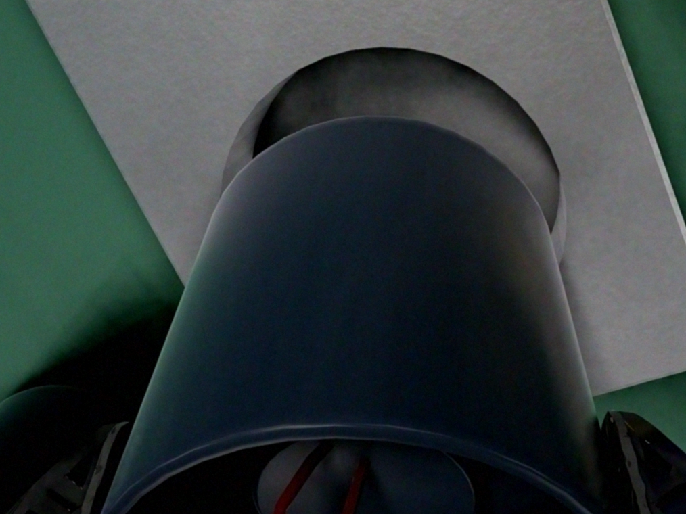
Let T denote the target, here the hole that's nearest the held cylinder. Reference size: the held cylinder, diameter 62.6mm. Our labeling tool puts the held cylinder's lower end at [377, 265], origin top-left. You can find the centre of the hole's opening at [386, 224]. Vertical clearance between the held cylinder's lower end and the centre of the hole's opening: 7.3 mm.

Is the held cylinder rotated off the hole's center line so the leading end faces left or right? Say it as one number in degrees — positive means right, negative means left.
-10
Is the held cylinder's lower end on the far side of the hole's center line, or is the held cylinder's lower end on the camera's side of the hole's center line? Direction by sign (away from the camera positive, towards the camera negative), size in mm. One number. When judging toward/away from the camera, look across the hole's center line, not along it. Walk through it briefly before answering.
Leading end at [377, 265], hole at [386, 224]
Gap along the axis ≈ 7.3 mm
Pushed straight in, it lands at [382, 251]
Its miss has a component of 25.6 px away from the camera
Scale that way ≈ 4.82 px/mm
Offset = 25.6 / 4.82 = 5.3 mm
Answer: 5.3
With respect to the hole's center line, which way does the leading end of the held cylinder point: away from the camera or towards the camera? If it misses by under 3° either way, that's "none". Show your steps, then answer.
Leading end at [377, 265]
50 mm back along its center line: [365, 483]
If it were straight, that would be at [318, 417]
The difference has a component of 51.6 px away from the camera
At about 6.18 px/mm, that's 51.6 / 6.18 = 8.3 mm
Its tail end leans asin(8.3 / 50) = 10° that way, so its leading end points towards the camera
Answer: Towards
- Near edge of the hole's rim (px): [451, 59]
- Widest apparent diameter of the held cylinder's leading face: 337 px
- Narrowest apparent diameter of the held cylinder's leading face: 273 px
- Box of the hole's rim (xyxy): [220, 47, 566, 376]
